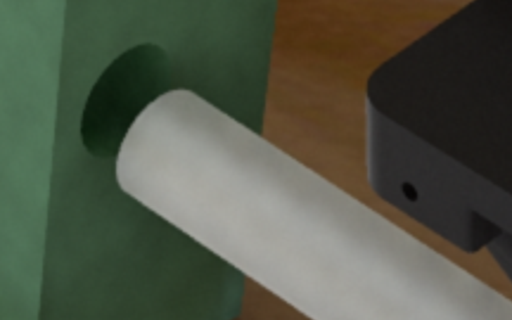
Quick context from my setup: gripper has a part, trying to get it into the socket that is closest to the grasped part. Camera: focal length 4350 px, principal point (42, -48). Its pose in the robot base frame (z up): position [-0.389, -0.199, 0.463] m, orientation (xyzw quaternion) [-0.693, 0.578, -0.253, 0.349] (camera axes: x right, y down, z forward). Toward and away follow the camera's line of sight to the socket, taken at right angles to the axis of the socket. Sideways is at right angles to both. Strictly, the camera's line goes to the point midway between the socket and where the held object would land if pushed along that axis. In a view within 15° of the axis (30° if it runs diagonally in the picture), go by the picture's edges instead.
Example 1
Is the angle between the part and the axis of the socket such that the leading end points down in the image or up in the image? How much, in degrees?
1° up
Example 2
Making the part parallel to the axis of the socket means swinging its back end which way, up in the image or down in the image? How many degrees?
1° up
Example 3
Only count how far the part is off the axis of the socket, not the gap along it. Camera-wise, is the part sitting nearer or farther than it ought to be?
farther
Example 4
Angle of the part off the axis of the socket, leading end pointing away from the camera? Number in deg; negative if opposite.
0
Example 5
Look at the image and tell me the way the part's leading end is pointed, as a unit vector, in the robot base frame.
[0.57, 0.82, 0.02]
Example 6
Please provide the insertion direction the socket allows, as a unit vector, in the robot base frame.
[0.56, 0.83, 0.00]
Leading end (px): (159, 142)
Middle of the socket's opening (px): (126, 101)
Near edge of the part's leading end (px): (131, 125)
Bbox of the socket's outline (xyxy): [80, 43, 171, 158]
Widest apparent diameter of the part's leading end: 120 px
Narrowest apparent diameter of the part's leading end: 64 px
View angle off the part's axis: 57°
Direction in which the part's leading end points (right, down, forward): [-0.69, -0.44, 0.58]
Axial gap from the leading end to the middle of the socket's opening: 4.2 mm
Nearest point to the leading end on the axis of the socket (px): (147, 114)
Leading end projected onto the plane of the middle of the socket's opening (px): (138, 129)
